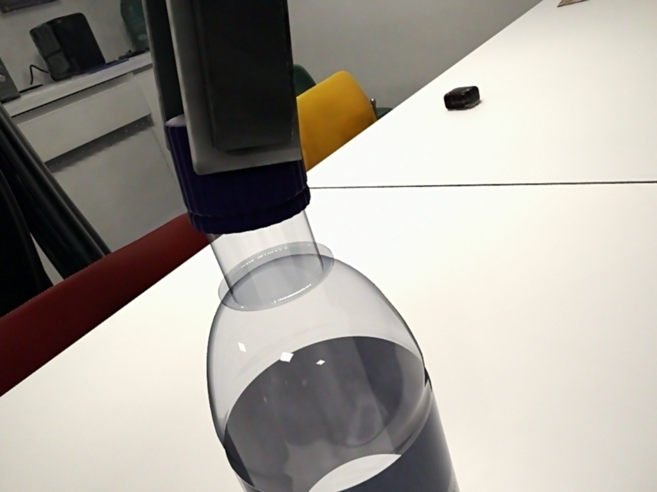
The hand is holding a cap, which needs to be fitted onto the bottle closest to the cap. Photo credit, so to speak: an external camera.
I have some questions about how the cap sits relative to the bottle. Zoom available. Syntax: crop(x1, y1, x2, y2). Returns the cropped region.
crop(120, 150, 360, 390)
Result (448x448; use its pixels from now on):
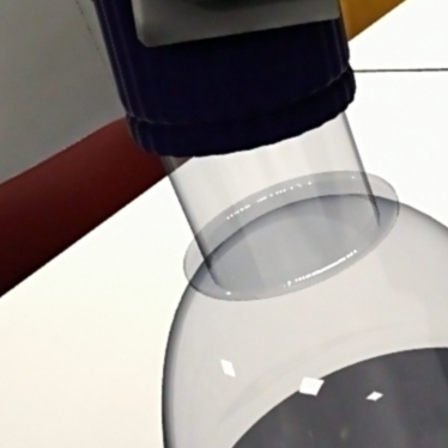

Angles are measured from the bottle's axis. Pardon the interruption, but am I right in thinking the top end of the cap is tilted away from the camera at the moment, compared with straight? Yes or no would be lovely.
Yes

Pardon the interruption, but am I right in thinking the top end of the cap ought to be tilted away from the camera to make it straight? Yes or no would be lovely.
No

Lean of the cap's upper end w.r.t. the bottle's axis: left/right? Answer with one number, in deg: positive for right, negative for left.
+7.3

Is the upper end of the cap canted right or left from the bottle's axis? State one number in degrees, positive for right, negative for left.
+7.3

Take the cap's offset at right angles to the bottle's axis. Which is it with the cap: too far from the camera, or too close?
Too far from the camera, 0.7 mm.

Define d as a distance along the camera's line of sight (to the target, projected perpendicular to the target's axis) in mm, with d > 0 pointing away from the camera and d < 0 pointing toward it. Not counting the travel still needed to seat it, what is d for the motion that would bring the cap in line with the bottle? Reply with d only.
-0.7

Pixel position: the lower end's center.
(246,115)

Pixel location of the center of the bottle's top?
(289,226)

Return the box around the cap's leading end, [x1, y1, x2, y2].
[132, 76, 357, 160]

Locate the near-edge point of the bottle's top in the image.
(308,277)

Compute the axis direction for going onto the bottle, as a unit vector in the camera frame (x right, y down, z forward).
[0.28, 0.86, 0.43]

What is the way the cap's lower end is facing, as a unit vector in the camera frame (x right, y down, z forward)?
[0.17, 0.91, 0.38]

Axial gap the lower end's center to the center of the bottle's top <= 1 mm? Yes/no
no

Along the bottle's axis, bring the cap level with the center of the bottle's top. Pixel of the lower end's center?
(287,224)

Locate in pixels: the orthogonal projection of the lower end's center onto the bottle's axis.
(247,116)
